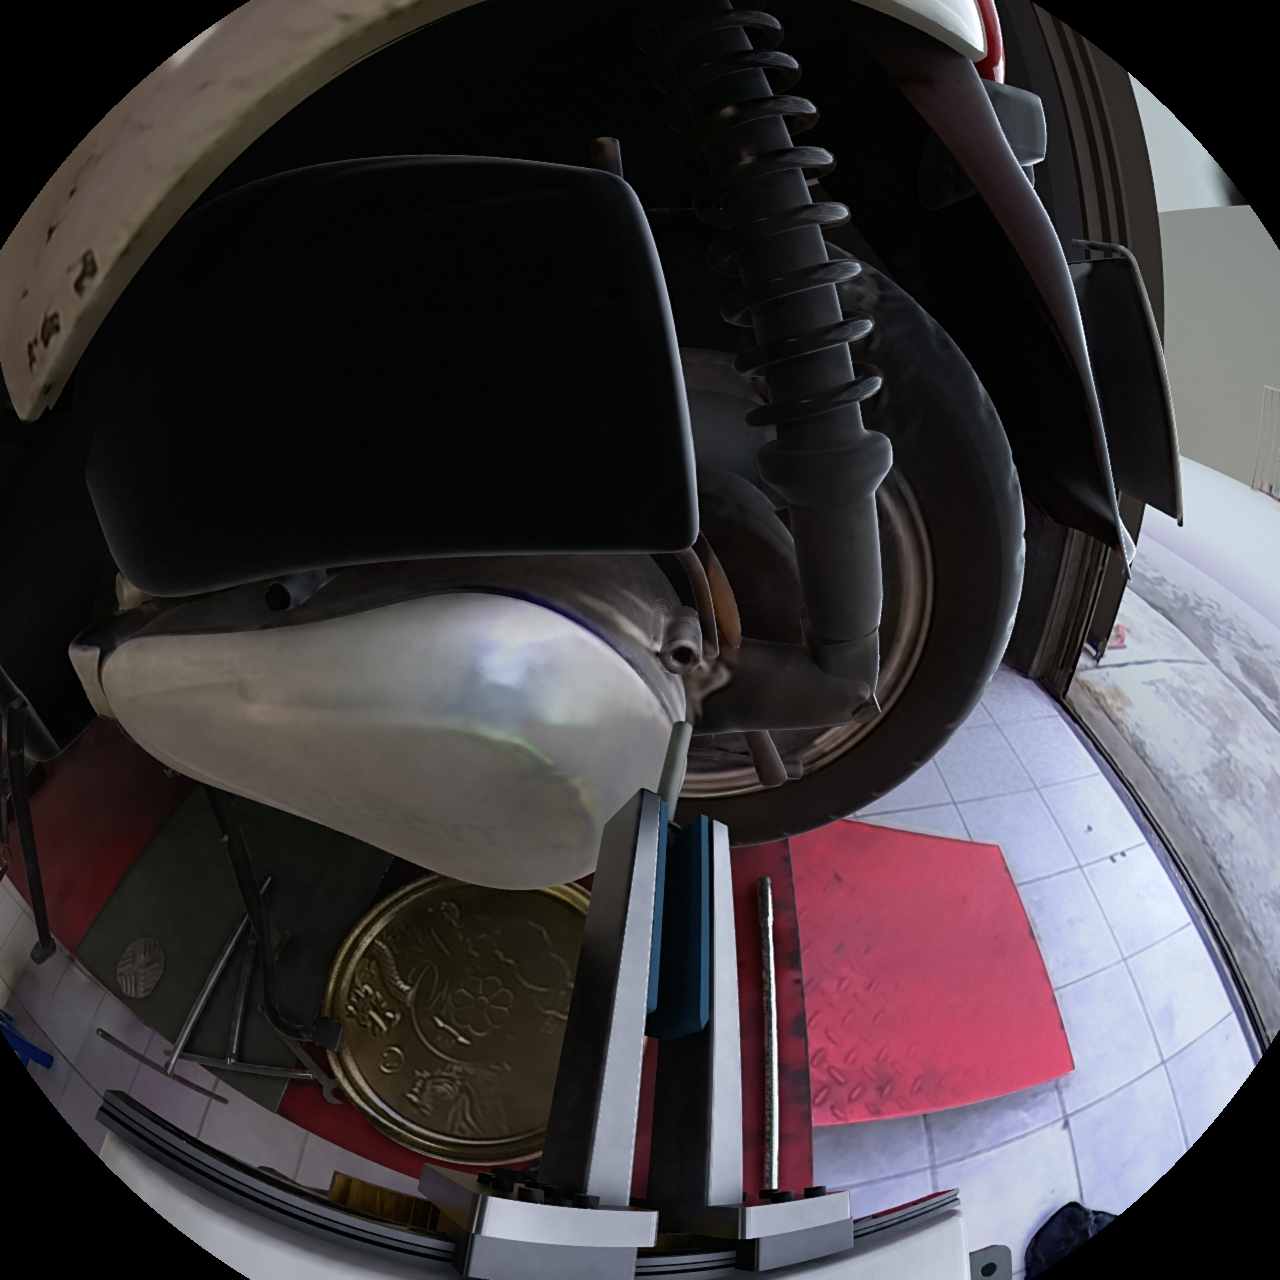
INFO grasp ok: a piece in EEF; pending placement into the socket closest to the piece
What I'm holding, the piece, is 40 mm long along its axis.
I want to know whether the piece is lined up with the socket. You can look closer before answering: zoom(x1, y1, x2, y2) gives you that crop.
zoom(560, 600, 790, 830)
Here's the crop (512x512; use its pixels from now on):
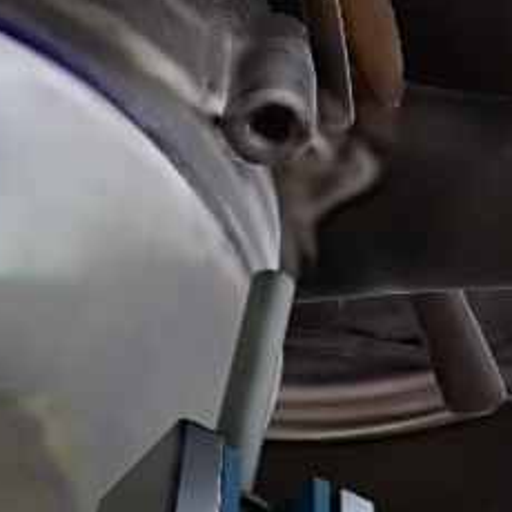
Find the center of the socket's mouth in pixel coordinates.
(268, 129)
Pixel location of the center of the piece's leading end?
(273, 280)
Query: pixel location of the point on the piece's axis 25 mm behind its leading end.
(237, 440)
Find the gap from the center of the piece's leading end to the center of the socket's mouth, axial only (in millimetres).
33.3 mm
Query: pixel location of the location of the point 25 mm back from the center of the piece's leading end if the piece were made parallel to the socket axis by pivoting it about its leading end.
(265, 415)
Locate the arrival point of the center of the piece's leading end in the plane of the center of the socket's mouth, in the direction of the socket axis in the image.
(281, 143)
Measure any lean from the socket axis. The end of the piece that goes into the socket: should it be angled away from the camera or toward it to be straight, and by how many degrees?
Away from the camera, 14°
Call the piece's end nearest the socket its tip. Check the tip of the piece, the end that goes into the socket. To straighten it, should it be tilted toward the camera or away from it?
Away from it
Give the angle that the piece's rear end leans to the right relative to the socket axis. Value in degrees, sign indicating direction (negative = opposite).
-7
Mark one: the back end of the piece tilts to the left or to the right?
left
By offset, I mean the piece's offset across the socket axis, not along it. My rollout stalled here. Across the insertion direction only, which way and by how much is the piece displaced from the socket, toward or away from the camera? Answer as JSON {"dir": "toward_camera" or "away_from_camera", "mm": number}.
{"dir": "away_from_camera", "mm": 2.5}
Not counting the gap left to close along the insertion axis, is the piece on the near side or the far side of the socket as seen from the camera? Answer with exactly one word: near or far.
far
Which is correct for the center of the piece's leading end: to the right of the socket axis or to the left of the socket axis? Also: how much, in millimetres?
Right, 2.2 mm
